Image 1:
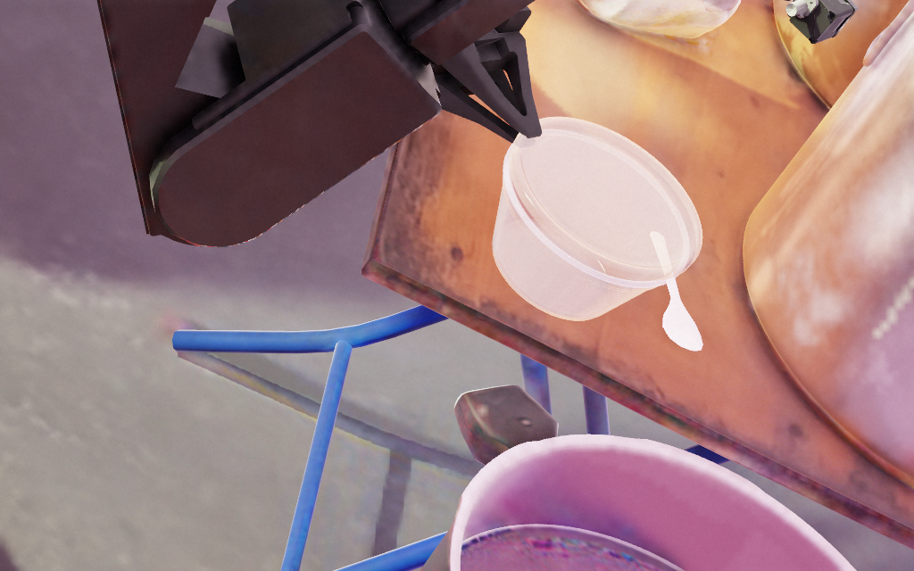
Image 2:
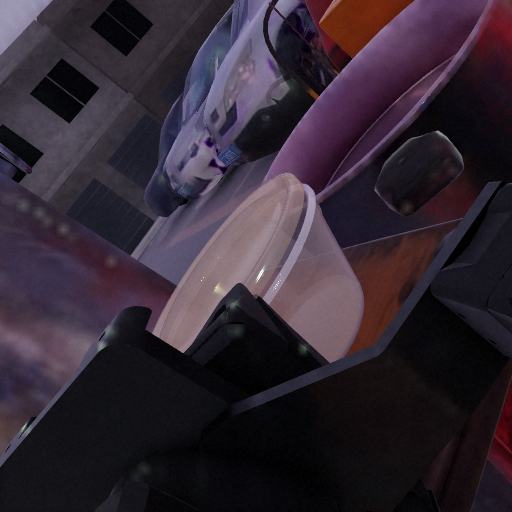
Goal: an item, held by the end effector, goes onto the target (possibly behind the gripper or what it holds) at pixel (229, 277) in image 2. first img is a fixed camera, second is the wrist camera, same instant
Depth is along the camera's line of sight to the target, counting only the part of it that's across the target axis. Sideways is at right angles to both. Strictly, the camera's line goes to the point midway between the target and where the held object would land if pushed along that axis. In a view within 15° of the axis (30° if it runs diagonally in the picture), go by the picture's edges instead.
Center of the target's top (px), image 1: [598, 205]
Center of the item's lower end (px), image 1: [603, 201]
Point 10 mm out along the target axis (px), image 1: [606, 195]
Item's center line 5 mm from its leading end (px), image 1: [607, 196]
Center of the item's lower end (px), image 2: [222, 276]
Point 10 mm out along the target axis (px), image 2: [216, 267]
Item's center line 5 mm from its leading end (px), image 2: [215, 272]
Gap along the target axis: 3 mm
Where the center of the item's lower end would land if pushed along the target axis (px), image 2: [226, 279]
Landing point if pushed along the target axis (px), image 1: [601, 204]

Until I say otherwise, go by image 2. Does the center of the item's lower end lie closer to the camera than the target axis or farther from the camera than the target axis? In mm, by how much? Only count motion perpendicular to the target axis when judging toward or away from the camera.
1 mm farther

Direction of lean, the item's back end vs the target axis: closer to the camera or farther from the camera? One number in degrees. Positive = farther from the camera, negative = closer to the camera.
-1

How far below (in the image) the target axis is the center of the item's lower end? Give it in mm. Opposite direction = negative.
2
